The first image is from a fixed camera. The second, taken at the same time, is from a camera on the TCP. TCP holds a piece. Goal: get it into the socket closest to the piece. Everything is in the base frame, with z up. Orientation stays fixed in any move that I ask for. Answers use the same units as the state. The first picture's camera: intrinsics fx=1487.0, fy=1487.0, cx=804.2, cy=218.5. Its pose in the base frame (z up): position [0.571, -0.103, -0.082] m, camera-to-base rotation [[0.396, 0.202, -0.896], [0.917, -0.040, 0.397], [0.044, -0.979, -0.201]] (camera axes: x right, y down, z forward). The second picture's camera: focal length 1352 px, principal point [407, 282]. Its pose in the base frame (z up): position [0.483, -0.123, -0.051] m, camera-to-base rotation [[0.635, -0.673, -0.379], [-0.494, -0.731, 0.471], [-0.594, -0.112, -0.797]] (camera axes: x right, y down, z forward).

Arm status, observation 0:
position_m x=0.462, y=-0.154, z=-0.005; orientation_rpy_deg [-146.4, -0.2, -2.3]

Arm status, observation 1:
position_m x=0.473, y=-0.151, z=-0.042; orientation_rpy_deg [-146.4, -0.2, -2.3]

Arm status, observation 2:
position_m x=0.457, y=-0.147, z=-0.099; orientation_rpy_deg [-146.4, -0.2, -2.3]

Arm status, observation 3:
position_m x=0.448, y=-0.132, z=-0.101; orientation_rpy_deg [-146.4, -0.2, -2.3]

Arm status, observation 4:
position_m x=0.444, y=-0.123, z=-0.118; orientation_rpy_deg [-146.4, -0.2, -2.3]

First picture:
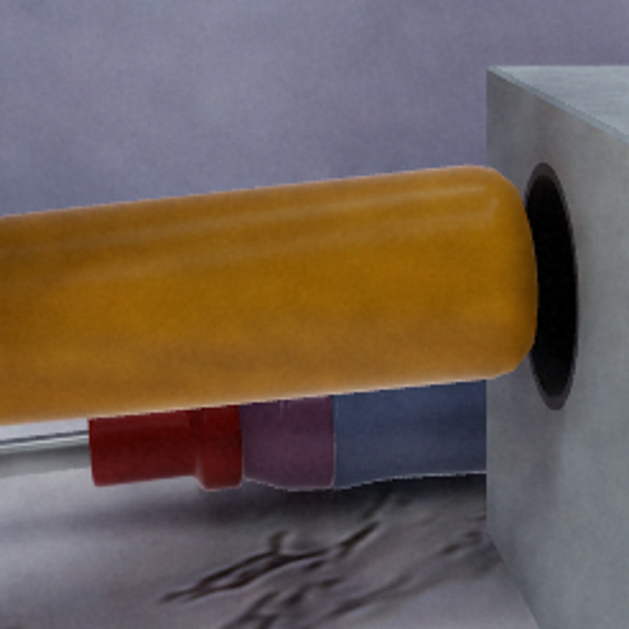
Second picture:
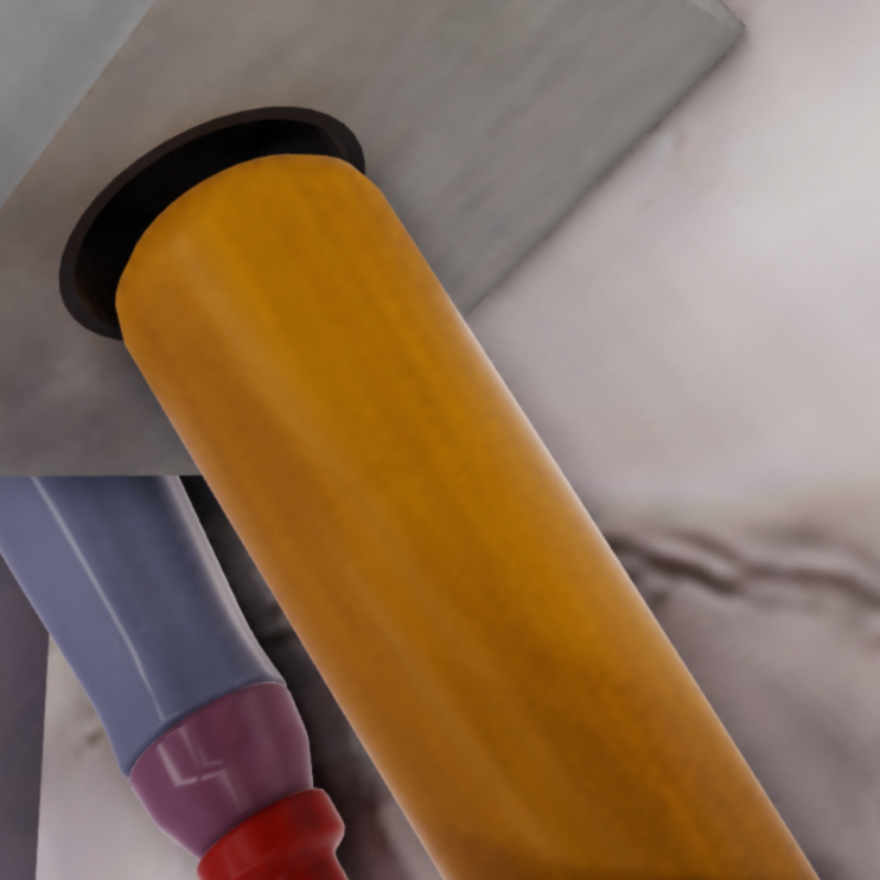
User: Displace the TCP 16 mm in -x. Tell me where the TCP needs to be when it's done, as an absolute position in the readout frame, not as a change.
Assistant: x=0.428, y=-0.123, z=-0.118

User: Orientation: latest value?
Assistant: [-146.4, -0.2, -2.3]
